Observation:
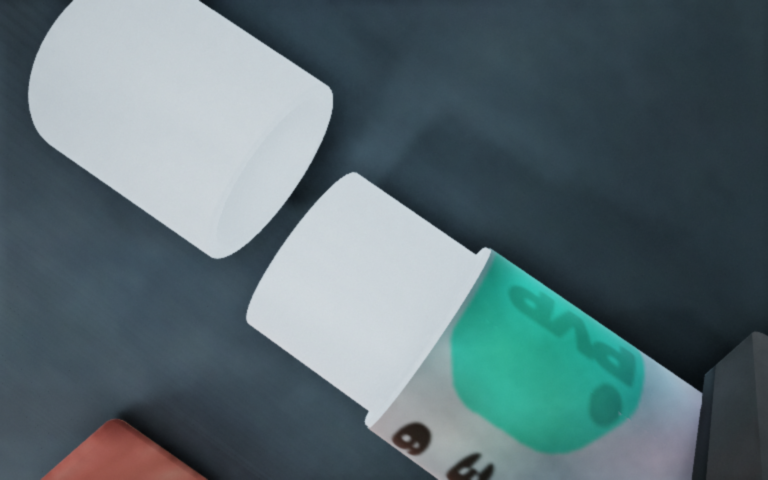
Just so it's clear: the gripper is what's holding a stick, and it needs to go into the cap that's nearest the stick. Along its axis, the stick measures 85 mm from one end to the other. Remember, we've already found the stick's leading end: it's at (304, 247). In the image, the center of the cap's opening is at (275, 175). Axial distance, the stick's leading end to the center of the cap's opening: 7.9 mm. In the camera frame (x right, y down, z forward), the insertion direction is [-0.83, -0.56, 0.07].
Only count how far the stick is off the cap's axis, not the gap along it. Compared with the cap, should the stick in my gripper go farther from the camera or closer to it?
It should go farther from the camera.
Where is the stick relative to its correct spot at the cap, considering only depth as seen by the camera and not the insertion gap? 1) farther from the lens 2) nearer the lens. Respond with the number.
2
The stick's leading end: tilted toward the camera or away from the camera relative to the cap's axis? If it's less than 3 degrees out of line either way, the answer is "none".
none
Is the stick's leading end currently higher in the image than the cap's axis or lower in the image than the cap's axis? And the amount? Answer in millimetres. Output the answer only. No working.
5 mm lower
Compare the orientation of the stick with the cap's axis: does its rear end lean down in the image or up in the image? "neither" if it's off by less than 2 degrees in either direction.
neither
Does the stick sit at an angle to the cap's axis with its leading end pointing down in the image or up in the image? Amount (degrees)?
1 degree up
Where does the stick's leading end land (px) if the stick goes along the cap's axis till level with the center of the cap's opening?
(246, 208)
